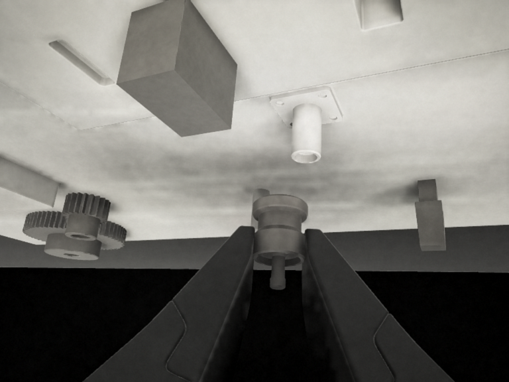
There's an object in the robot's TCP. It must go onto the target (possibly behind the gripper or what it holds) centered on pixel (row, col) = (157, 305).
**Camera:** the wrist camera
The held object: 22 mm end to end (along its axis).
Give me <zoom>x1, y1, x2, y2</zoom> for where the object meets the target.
<zoom>180, 70, 410, 300</zoom>
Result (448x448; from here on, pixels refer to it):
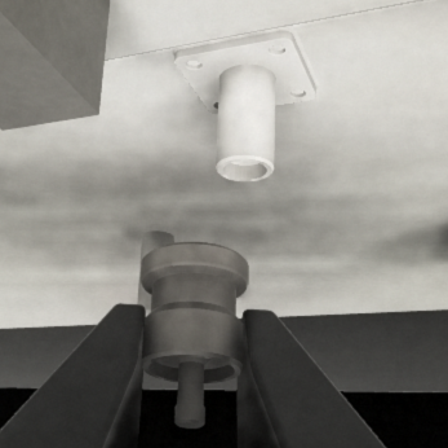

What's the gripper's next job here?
Tilt the object's rear end 6 degrees away from the viewer, pivoting on its leading end. Shift the object 6.5 mm to the right. Then guide it straight on.

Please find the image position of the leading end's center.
(194, 263)

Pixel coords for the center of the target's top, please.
(244, 170)

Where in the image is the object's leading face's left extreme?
(141, 262)

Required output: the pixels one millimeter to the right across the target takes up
7.0

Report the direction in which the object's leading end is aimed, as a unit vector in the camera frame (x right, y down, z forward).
[0.06, -0.90, 0.44]

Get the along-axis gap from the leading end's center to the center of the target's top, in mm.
14.4

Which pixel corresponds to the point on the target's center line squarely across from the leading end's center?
(242, 266)

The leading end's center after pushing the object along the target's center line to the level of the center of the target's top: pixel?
(199, 168)
